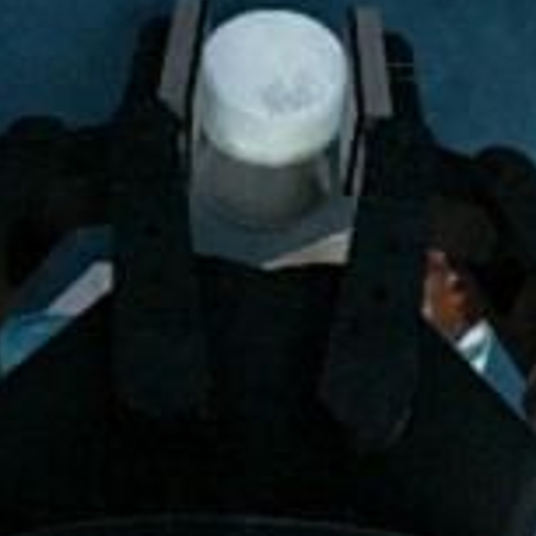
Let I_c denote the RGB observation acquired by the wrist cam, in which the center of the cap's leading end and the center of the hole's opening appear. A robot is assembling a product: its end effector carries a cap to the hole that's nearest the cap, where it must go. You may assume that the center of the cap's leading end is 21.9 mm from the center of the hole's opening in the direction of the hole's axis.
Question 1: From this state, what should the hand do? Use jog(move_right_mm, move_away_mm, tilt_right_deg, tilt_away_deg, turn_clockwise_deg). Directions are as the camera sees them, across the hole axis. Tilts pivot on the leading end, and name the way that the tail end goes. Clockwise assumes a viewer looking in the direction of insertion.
jog(-0.1, 0.2, 1, 3, 0)
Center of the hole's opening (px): x=263, y=172
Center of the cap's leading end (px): x=270, y=110
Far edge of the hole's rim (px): x=269, y=122
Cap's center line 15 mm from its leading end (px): x=274, y=63
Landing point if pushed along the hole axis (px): x=263, y=173
